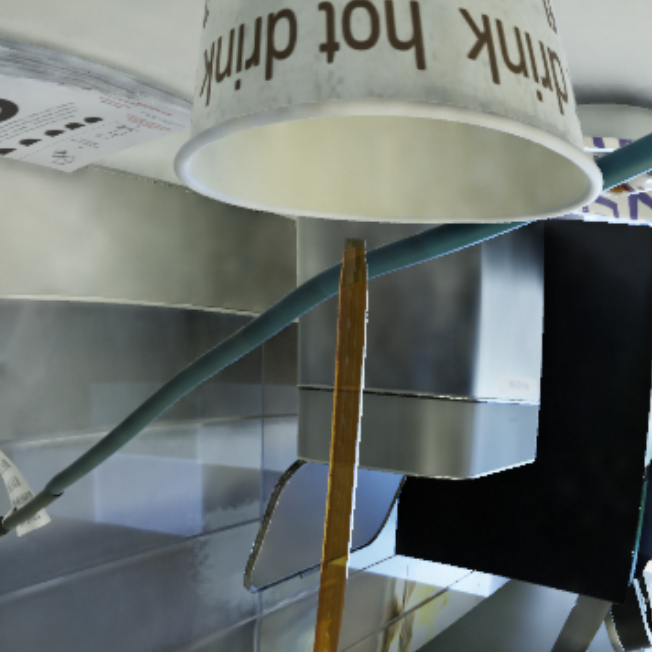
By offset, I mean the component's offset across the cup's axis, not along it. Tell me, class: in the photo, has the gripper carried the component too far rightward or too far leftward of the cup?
It has carried it too far leftward.
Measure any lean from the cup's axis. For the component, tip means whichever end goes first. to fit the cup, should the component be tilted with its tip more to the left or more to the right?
left
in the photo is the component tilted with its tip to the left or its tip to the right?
right
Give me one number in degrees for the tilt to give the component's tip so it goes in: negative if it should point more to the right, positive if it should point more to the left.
+2°
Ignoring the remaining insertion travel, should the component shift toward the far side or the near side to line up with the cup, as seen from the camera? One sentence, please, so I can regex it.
It should shift toward the far side.
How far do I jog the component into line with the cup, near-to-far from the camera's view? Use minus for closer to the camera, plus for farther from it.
+12.7 mm
